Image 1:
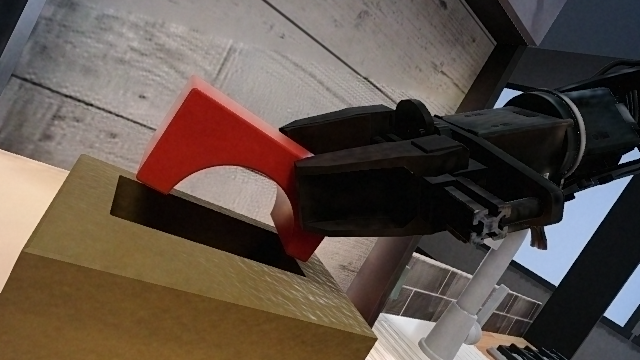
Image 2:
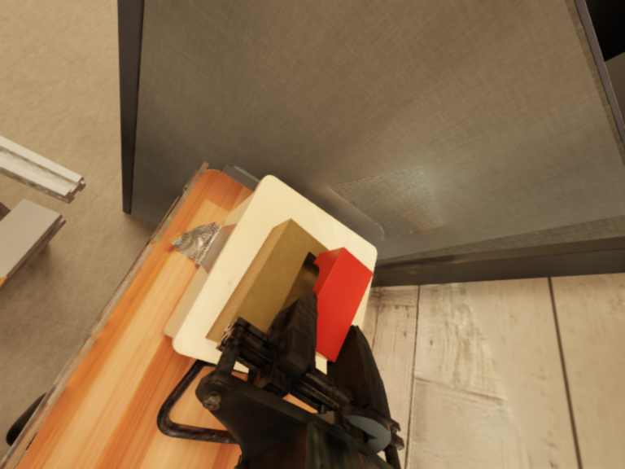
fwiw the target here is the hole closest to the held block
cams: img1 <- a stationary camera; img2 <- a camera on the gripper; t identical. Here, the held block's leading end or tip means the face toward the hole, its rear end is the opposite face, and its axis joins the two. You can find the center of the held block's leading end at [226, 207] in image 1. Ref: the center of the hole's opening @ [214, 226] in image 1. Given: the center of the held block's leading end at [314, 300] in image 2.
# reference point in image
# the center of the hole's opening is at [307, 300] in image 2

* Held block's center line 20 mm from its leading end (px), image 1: [259, 159]
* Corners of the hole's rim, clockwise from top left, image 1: [119, 174], [279, 234], [306, 277], [109, 214]
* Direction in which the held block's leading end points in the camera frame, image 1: [-0.59, 0.80, 0.13]
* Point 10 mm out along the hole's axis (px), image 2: [315, 300]
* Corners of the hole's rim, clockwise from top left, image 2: [308, 251], [338, 274], [306, 355], [268, 333]
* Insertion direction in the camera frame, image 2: [-0.59, 0.22, 0.78]
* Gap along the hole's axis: 8.1 mm
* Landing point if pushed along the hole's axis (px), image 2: [307, 300]
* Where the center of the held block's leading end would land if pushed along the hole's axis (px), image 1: [215, 227]

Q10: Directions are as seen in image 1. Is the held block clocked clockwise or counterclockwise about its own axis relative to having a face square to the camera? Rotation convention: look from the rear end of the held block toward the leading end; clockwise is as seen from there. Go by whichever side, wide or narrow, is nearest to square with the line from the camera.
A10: Counterclockwise

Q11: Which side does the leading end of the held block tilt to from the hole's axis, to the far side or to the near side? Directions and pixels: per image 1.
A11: Far side

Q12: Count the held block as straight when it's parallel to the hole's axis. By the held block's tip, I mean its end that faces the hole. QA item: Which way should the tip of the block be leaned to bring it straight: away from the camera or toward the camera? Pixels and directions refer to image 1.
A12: The tip should be leaned 2° toward the camera.

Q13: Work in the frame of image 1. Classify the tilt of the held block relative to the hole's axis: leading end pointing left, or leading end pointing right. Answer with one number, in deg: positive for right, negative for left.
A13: -6

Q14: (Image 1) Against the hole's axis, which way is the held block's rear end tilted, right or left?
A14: Right

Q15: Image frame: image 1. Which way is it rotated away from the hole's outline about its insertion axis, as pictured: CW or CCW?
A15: CW

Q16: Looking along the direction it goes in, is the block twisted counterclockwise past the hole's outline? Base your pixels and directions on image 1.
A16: No.

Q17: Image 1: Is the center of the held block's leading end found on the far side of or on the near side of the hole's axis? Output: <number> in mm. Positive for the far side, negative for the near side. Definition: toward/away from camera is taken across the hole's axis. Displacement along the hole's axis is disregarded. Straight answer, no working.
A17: -0.2
